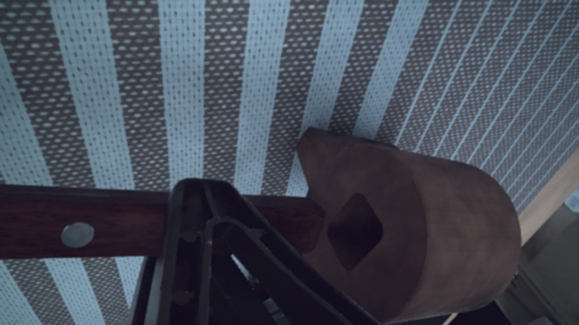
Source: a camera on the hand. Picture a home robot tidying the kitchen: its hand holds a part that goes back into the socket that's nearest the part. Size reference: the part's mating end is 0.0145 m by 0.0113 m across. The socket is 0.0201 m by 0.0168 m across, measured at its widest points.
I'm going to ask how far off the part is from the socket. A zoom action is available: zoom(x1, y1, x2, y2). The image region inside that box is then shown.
zoom(260, 160, 410, 310)
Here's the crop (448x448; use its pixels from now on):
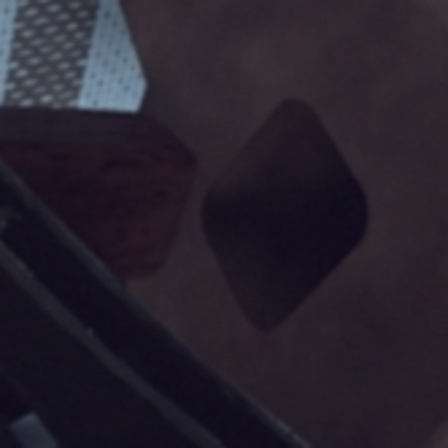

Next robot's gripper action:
Roll the part 21 deg clockwise, as seen from its tail end. Move the part 7.0 mm toward the viewer. Then push it straight in.

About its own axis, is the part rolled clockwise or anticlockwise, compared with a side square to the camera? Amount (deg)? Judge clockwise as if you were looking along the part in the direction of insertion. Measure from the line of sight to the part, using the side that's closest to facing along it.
clockwise, 29 deg

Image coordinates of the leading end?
(159, 195)

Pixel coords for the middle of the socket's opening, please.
(278, 214)

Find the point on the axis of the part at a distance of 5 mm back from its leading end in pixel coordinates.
(119, 194)

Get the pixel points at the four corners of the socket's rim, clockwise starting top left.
(296, 81), (382, 220), (259, 347), (191, 209)

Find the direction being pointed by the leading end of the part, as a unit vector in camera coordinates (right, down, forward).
[0.81, 0.10, 0.58]

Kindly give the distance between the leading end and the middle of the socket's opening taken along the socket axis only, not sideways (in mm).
9.3 mm

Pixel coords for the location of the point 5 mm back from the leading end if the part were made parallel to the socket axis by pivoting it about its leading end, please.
(118, 193)

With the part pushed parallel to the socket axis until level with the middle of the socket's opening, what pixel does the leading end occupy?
(230, 197)
